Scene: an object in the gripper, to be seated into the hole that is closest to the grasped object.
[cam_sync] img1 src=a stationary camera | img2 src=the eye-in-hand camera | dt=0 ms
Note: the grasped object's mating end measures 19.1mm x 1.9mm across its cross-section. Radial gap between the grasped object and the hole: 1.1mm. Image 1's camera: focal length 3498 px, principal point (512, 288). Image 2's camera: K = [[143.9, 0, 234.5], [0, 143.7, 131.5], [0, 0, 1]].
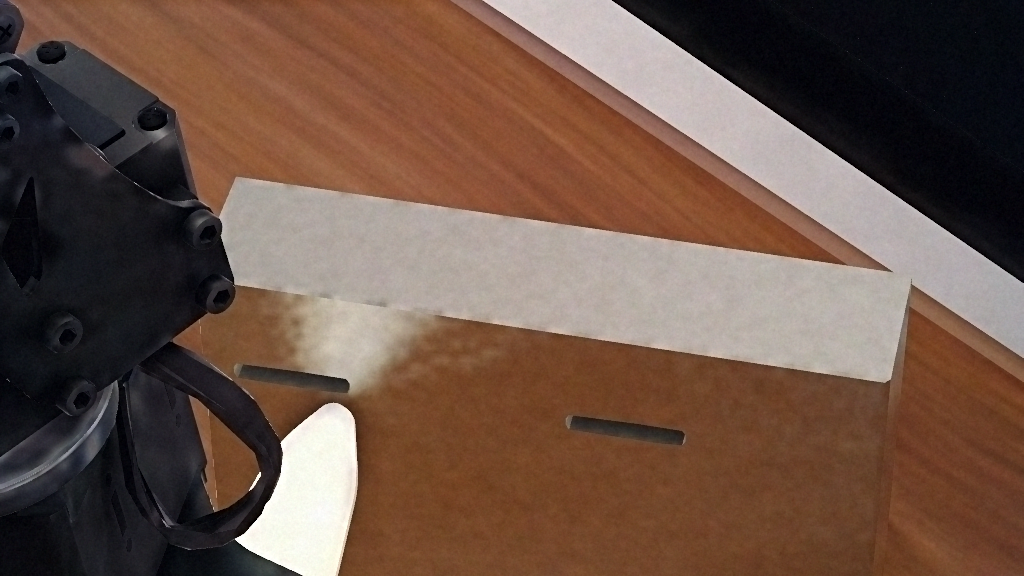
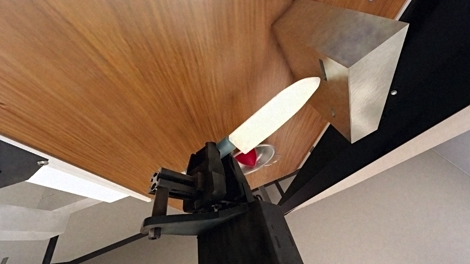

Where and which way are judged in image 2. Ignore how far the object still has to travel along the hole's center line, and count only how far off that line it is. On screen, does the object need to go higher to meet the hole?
Yes
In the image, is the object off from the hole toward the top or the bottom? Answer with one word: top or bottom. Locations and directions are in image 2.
bottom
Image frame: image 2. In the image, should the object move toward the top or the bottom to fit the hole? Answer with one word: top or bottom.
top
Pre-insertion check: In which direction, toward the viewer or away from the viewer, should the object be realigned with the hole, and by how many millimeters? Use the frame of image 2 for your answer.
Toward the viewer, 8 mm
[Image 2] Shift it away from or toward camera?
Toward
